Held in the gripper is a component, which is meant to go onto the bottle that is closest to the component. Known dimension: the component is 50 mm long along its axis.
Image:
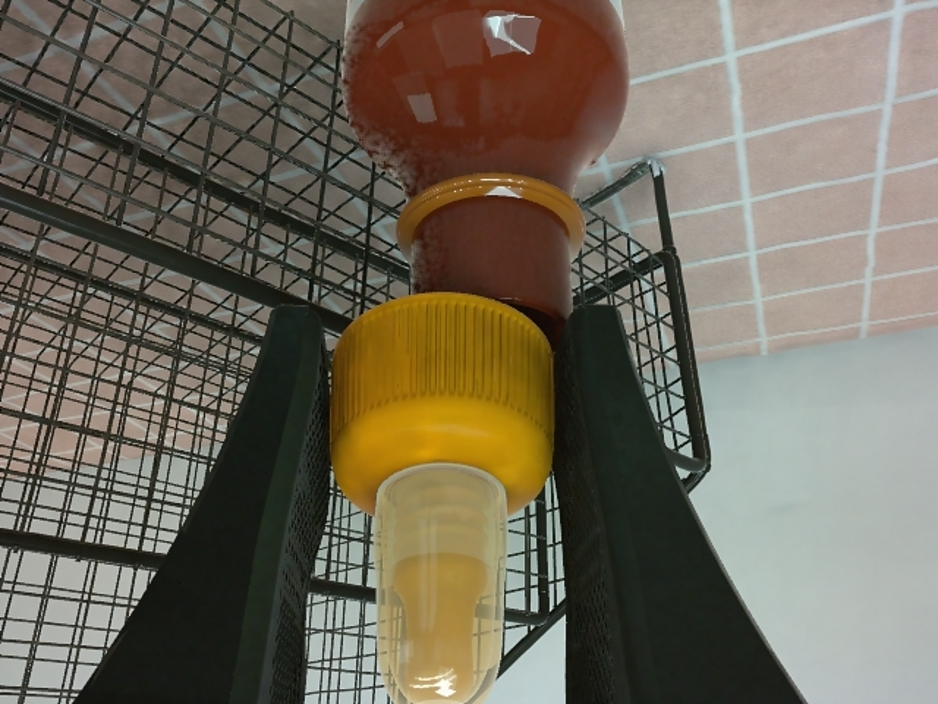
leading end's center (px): (443, 365)
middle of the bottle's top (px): (491, 338)
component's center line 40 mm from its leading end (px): (443, 633)
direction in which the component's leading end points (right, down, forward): [-0.02, -0.77, 0.63]
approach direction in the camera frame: [-0.01, -0.89, 0.45]
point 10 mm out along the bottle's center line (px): (493, 400)
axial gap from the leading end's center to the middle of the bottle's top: 4.3 mm
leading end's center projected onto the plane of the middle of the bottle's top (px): (443, 340)
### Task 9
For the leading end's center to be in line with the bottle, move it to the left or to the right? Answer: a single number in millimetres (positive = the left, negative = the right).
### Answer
-7.3
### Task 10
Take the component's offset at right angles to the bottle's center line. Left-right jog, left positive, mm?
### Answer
-7.3 mm
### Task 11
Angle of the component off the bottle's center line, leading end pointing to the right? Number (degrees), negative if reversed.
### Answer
-1
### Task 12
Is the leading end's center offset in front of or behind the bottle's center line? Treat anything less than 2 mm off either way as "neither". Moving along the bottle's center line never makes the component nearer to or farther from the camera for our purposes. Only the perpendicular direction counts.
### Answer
neither
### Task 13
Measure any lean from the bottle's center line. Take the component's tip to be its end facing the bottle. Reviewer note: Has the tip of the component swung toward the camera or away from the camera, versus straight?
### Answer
The tip has swung 12° away from the camera.
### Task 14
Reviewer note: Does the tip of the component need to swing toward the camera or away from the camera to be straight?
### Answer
The tip needs to swing 12° toward the camera.
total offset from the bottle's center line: 7.3 mm
